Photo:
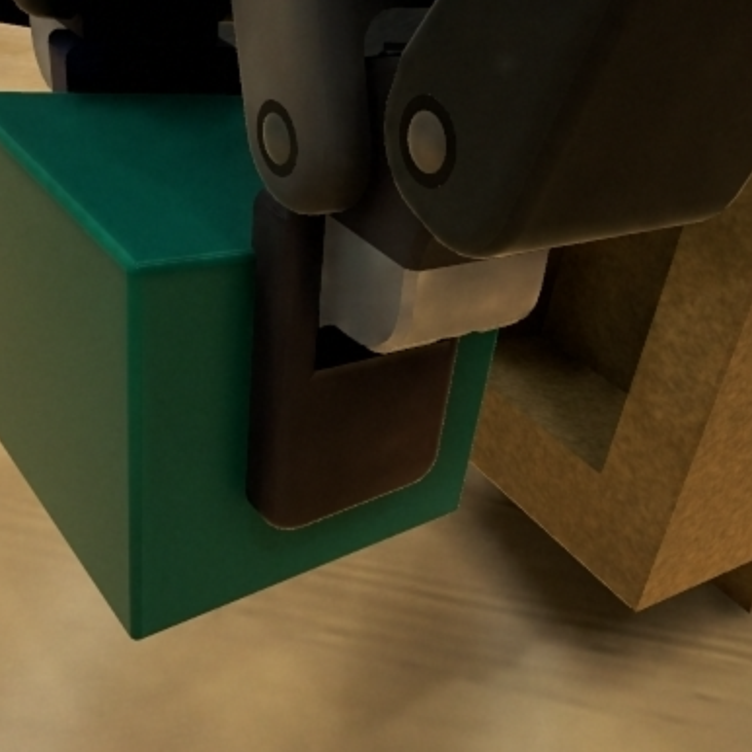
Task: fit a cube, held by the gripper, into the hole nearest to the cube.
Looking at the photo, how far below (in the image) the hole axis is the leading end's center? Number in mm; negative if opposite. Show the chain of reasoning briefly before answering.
Leading end at (390, 302), hole at (545, 281)
Gap along the axis ≈ 29.4 mm
Pushed straight in, it lands at (543, 293)
Its miss has a component of 12.0 px down in the image
Scale that way ≈ 6.1 px/mm
Offset = 12.0 / 6.1 = 2.0 mm
=> 2.0
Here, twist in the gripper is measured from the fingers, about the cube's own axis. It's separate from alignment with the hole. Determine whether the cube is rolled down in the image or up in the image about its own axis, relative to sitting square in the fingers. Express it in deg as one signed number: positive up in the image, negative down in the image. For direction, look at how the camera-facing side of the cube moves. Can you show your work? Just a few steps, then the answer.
Across its leading end, its midline runs from (370, 430) to (414, 149)
Square in the fingers, that would run from (371, 431) to (412, 148)
So it's rolled about 1° down in the image
=> -1
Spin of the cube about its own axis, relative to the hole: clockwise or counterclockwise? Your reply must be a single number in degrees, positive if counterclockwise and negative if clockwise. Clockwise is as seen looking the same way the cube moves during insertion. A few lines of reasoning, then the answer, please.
Across its leading end, its midline runs from (370, 430) to (414, 149)
Matched to the hole, that would run from (374, 433) to (409, 147)
So it's rolled about 3° clockwise
=> -3
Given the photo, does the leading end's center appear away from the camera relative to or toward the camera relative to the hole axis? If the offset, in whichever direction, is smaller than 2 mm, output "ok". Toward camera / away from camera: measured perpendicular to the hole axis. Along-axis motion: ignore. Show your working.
Leading end at (390, 302), hole at (545, 281)
Gap along the axis ≈ 29.4 mm
Pushed straight in, it lands at (543, 293)
Its miss has a component of 2.7 px away from the camera
Scale that way ≈ 4.09 px/mm
Offset = 2.7 / 4.09 = 0.7 mm
=> ok
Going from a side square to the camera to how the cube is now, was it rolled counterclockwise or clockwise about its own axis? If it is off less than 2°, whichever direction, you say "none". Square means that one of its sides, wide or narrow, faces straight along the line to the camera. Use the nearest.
Clockwise
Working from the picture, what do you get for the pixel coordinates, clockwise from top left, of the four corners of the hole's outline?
(492, 95), (694, 193), (600, 476), (436, 344)
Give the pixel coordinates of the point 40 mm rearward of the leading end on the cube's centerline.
(87, 356)
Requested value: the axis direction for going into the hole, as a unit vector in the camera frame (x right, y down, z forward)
[0.70, -0.11, 0.70]
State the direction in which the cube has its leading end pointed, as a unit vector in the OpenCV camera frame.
[0.68, -0.21, 0.71]
